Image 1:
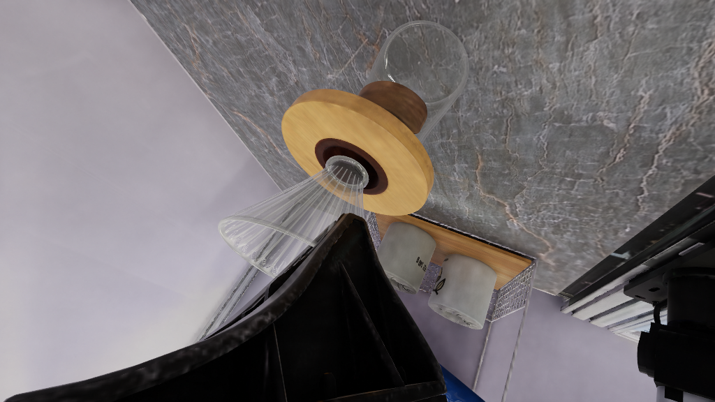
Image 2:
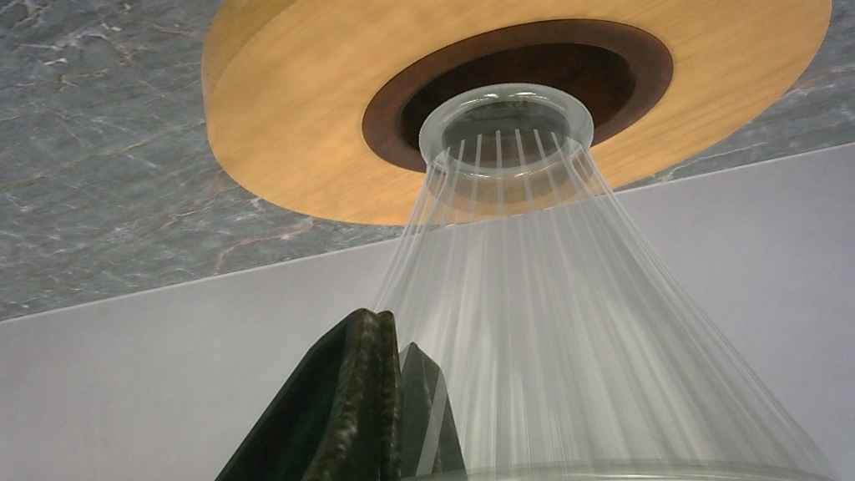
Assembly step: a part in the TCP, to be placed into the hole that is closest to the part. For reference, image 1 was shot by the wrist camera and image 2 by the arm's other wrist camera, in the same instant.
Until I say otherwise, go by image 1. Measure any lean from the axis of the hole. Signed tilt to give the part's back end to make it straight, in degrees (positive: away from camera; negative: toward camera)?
+9°
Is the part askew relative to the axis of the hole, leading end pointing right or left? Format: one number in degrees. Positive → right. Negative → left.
-3
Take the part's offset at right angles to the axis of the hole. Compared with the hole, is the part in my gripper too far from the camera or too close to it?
It's too close to the camera.
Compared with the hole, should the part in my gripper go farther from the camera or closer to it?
It should go farther from the camera.
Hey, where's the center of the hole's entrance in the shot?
(350, 169)
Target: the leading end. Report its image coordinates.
(347, 172)
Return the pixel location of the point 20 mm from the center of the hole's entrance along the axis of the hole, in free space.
(337, 189)
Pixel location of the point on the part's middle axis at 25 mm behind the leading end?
(333, 197)
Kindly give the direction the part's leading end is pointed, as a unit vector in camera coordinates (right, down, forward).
[0.36, -0.76, 0.54]
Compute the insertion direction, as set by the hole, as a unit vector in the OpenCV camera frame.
[0.46, -0.79, 0.40]
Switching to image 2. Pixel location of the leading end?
(505, 131)
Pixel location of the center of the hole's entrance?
(517, 108)
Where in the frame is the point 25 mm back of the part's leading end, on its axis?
(515, 246)
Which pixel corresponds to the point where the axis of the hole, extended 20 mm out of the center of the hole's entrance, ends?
(538, 201)
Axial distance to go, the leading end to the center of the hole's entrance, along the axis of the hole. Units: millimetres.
5 mm
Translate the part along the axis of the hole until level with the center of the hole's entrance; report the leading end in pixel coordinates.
(500, 108)
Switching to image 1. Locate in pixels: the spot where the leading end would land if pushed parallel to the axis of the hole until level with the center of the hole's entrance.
(350, 166)
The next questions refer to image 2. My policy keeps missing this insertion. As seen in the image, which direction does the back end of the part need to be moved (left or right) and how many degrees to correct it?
Right, 6 degrees
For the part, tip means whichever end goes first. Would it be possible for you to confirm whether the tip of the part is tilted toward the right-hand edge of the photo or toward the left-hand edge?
It is tilted toward the right-hand edge.
